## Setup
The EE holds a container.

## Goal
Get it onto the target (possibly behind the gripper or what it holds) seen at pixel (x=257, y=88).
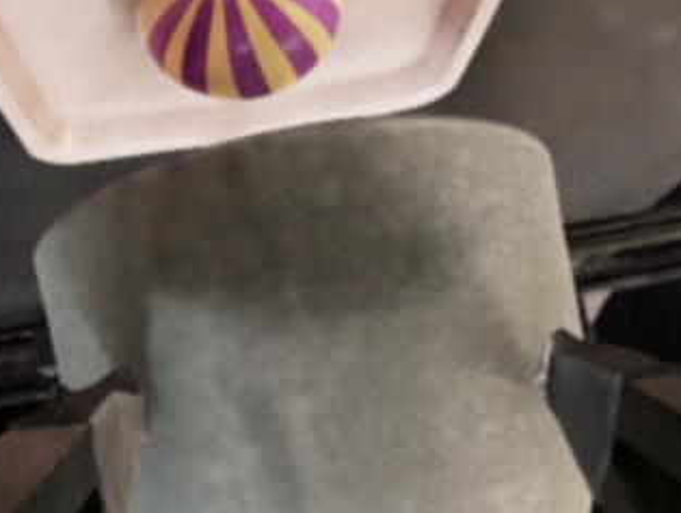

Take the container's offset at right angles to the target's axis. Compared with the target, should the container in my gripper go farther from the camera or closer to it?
It should go farther from the camera.
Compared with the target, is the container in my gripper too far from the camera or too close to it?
It's too close to the camera.
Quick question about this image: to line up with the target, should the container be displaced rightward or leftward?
It should be displaced leftward.
